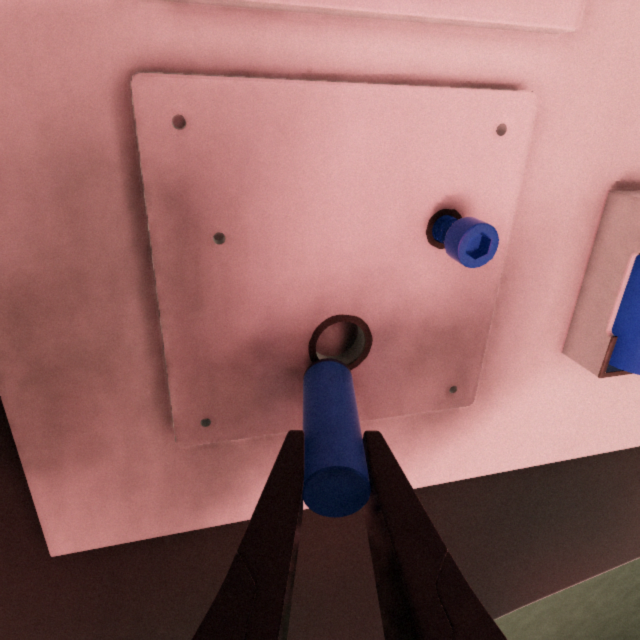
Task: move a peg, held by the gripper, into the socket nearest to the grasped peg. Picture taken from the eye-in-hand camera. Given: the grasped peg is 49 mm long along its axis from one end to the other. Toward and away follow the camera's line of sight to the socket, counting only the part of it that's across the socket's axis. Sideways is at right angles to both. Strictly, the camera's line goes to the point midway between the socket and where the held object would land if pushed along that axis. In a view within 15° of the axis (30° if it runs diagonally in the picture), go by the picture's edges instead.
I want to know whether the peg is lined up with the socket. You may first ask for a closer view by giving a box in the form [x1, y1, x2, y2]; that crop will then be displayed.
[230, 270, 470, 510]
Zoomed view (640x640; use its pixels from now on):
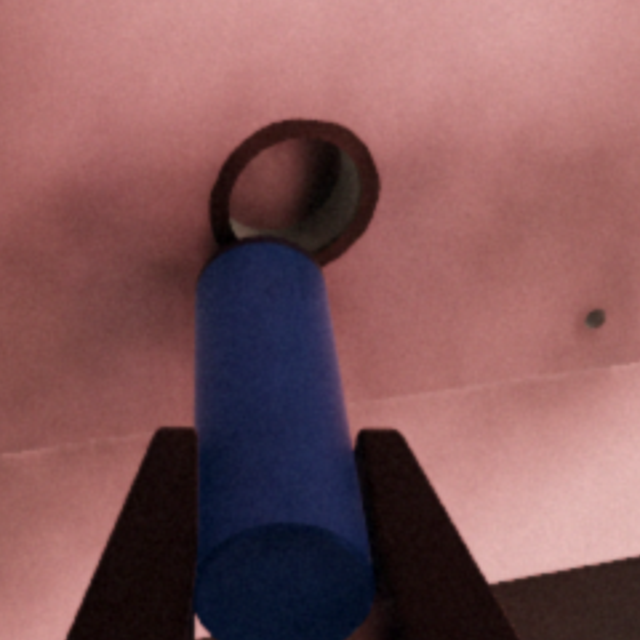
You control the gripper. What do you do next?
Swing the peg's rear end 11.9° right and 6.8° farther from the camera, pivoting on its leading end. Shift the peg 9 mm right and 6 mm closer to the camera. Then guide it straight in.
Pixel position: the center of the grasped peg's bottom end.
(260, 289)
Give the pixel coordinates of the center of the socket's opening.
(296, 200)
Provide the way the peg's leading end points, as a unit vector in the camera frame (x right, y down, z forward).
[-0.02, -0.42, 0.91]
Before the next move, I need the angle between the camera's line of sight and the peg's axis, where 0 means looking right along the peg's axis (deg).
32.3°
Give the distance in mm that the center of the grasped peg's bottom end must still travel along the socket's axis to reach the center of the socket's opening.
4 mm
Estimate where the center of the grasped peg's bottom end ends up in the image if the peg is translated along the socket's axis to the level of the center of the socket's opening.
(252, 274)
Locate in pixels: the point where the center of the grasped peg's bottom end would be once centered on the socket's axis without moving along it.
(305, 214)
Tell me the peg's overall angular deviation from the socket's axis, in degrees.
13.7°
